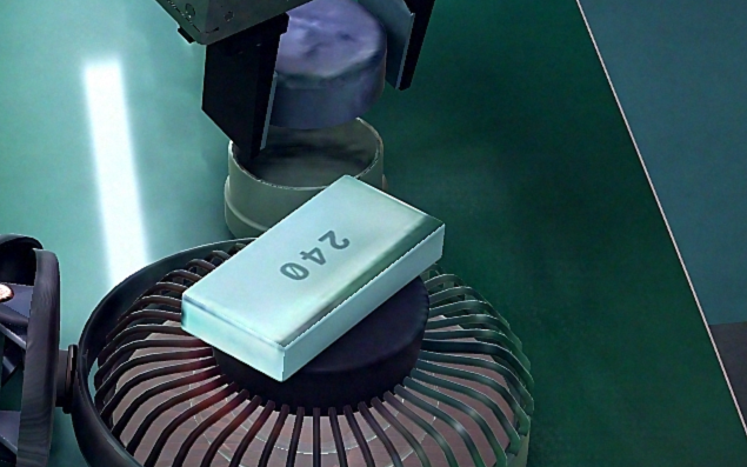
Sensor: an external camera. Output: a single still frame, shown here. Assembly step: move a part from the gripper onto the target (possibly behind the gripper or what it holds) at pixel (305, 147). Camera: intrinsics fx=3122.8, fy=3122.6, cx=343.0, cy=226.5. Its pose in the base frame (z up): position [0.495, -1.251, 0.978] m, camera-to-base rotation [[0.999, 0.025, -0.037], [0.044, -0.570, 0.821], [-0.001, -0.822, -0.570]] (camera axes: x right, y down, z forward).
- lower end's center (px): (301, 78)
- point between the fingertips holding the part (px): (307, 96)
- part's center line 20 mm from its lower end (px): (302, 34)
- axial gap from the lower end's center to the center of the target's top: 29 mm
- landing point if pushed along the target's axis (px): (301, 144)
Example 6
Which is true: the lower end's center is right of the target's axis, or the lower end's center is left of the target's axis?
left
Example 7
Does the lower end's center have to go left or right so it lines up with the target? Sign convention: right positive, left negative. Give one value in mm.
2
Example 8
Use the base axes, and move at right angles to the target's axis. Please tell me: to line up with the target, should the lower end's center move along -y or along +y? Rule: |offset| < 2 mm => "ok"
-y
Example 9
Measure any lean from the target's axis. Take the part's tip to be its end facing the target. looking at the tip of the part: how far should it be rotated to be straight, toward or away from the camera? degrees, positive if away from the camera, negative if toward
-3.8°
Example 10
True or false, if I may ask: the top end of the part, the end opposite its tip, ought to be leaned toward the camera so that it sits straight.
False
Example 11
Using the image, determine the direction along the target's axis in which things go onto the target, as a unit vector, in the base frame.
[0.00, 0.00, -1.00]
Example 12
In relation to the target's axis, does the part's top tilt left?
no
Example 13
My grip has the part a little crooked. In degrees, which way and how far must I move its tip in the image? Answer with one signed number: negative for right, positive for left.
-2.3°
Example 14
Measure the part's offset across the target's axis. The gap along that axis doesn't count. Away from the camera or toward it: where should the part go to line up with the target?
Toward it
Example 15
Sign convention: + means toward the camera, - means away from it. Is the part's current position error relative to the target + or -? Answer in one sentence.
The error is -.
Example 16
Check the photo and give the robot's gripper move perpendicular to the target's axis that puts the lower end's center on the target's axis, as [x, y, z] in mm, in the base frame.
[1.7, -2.7, 0.0]
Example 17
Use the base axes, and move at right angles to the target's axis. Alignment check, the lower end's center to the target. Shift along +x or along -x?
+x
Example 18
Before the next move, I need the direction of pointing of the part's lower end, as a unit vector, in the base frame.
[-0.04, 0.06, -1.00]
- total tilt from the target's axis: 4.4°
